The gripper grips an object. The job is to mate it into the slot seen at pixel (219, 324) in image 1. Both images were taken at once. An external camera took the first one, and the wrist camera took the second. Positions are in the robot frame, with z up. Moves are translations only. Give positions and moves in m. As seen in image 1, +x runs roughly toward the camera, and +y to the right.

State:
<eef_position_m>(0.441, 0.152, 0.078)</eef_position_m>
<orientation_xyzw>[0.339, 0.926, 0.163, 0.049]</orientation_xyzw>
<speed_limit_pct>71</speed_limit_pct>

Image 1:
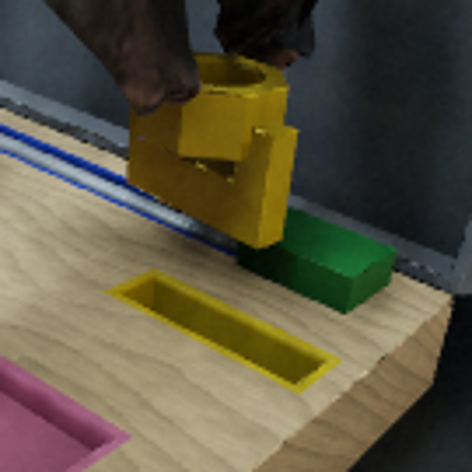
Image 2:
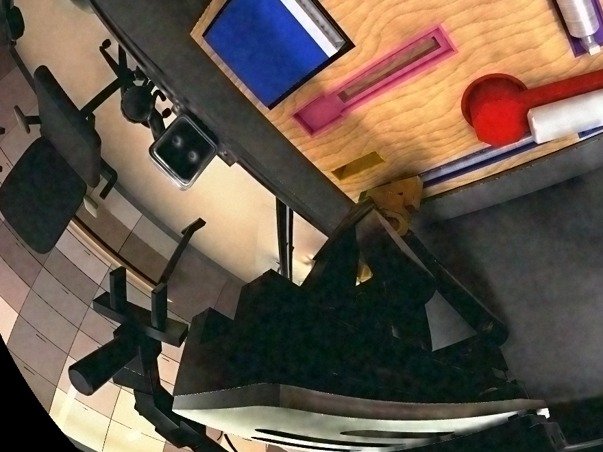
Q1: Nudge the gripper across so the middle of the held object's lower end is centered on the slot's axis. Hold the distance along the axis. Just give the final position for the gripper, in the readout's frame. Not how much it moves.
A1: (0.467, 0.156, 0.078)
